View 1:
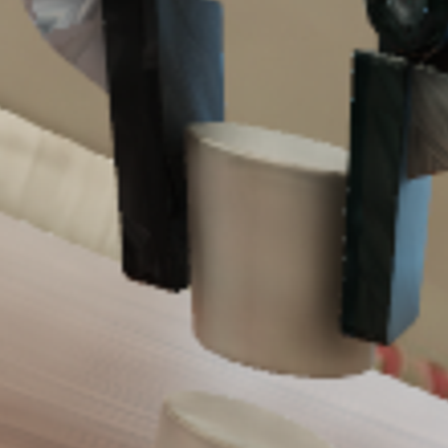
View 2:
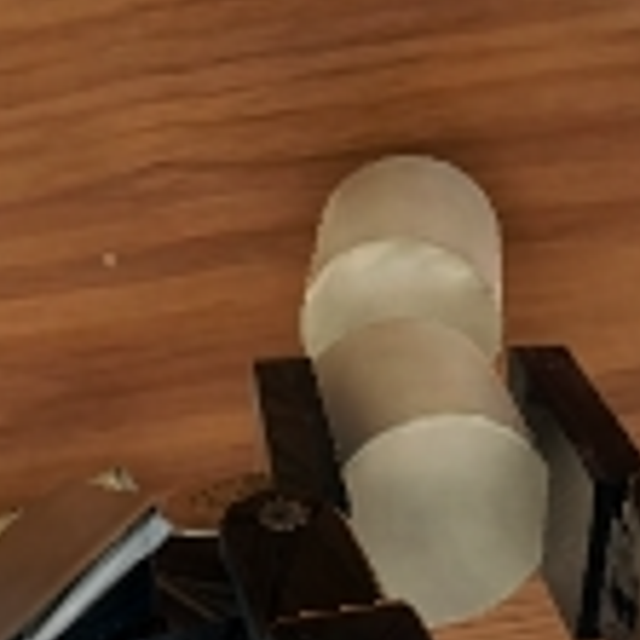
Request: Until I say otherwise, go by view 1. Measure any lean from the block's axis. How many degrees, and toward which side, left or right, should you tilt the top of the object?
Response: 13 degrees, right
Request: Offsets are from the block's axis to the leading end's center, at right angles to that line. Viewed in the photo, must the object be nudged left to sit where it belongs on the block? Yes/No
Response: Yes
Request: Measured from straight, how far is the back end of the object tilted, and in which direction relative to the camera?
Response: 6°, toward the camera
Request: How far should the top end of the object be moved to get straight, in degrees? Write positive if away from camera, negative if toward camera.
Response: +6°
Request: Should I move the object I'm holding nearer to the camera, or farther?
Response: I should move it nearer.
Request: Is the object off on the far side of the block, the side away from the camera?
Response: Yes
